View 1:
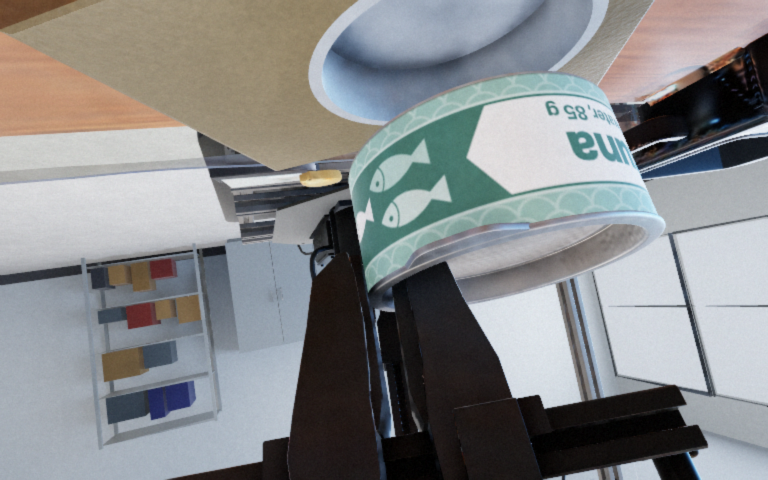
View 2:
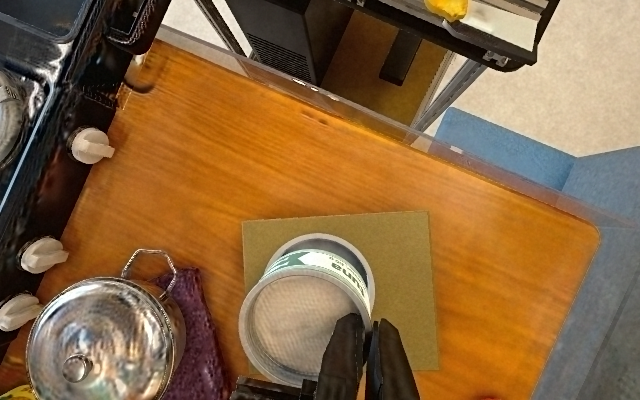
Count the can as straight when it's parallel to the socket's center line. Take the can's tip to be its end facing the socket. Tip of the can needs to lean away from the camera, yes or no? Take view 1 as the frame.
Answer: No
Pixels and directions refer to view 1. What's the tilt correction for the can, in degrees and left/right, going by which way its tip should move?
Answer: 4° right
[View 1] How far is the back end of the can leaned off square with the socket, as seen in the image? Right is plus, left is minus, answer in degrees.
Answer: 4°
